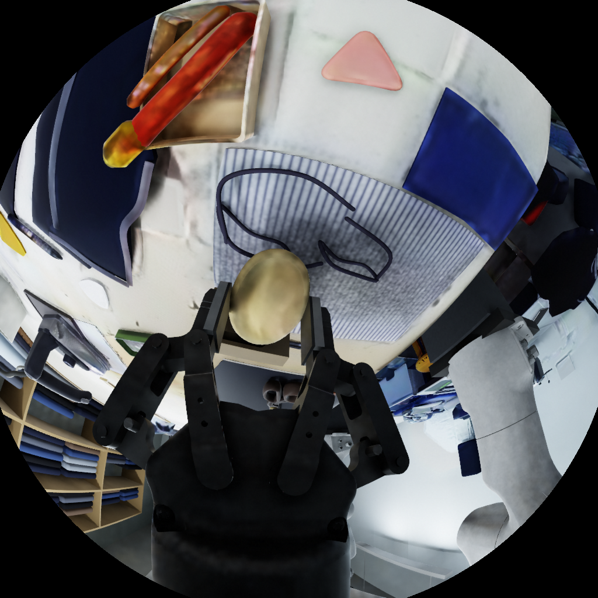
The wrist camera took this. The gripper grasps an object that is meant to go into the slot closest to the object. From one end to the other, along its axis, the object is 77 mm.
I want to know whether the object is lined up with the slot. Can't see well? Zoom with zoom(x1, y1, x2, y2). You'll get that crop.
zoom(150, 200, 350, 400)
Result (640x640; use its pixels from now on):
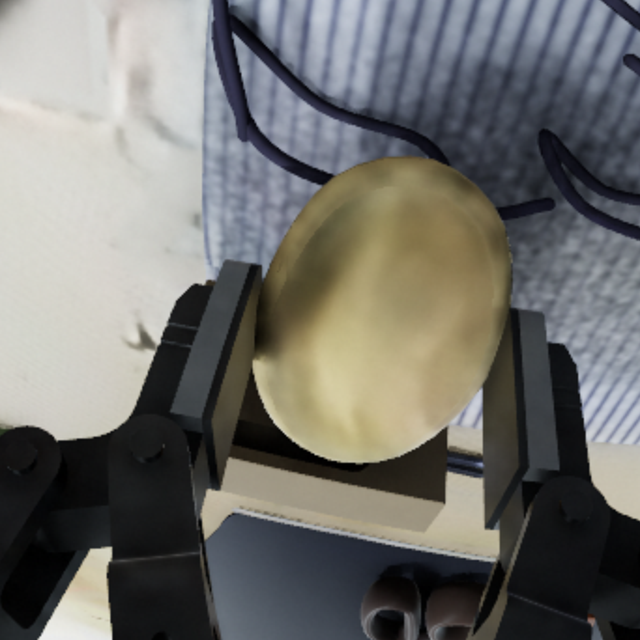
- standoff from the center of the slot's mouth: 10 mm
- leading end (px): x=334, y=456
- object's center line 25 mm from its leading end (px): x=358, y=382
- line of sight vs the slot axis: 31°
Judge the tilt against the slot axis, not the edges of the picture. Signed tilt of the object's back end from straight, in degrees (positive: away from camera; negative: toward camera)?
+8°
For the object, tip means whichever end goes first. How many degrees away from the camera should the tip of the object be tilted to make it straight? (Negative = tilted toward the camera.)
8°
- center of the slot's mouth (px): x=293, y=445
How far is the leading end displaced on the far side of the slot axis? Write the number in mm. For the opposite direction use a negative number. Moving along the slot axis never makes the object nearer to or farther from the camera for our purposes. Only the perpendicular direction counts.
-5
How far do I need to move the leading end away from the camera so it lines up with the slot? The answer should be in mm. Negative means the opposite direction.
+5
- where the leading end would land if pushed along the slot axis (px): x=326, y=476
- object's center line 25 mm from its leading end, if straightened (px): x=358, y=396
